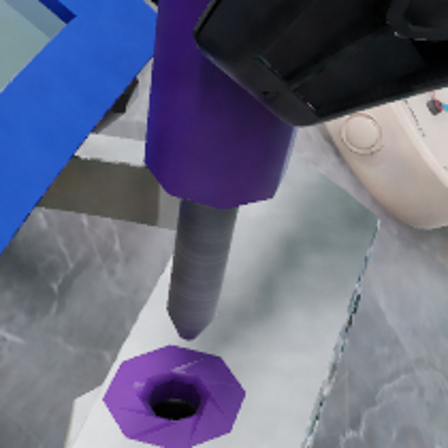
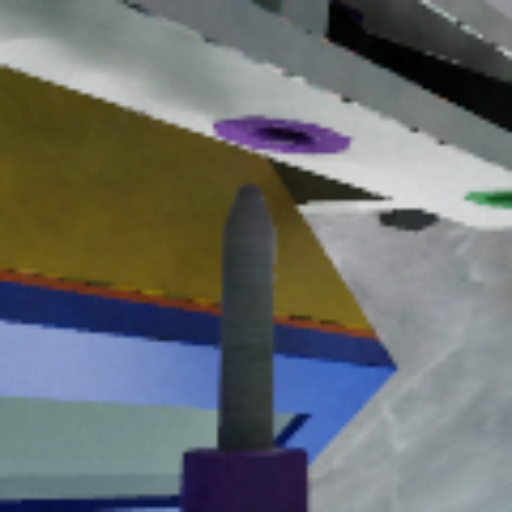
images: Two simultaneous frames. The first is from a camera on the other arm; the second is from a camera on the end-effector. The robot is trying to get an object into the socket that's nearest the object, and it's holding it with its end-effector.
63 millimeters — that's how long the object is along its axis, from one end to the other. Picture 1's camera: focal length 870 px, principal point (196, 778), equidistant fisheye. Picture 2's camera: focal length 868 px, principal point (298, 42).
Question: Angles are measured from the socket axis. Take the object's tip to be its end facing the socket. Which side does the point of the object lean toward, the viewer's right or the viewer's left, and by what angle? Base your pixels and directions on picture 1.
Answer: The viewer's left, 4.6°
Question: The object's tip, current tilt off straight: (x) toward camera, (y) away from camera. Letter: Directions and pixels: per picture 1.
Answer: y
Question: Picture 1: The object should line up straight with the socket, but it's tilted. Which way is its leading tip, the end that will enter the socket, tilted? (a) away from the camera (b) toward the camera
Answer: a
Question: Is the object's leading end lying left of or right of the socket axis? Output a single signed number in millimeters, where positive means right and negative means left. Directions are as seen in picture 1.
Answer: 1.5
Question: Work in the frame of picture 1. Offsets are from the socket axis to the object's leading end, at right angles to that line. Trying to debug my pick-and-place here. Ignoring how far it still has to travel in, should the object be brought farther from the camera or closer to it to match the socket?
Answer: Closer
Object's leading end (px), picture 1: (187, 333)
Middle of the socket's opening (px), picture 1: (174, 395)
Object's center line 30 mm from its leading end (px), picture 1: (218, 152)
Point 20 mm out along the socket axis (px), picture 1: (175, 283)
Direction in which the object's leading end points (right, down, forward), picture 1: [-0.10, 0.16, 0.98]
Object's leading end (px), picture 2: (249, 186)
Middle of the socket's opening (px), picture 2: (282, 137)
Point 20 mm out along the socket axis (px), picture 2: (262, 303)
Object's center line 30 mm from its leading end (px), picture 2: (245, 468)
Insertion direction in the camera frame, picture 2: [0.11, -0.93, 0.35]
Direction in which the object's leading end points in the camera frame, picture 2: [-0.01, -0.93, 0.37]
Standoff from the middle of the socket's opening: 7.2 mm
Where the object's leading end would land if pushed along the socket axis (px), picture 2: (257, 127)
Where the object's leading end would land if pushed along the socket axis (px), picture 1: (186, 371)
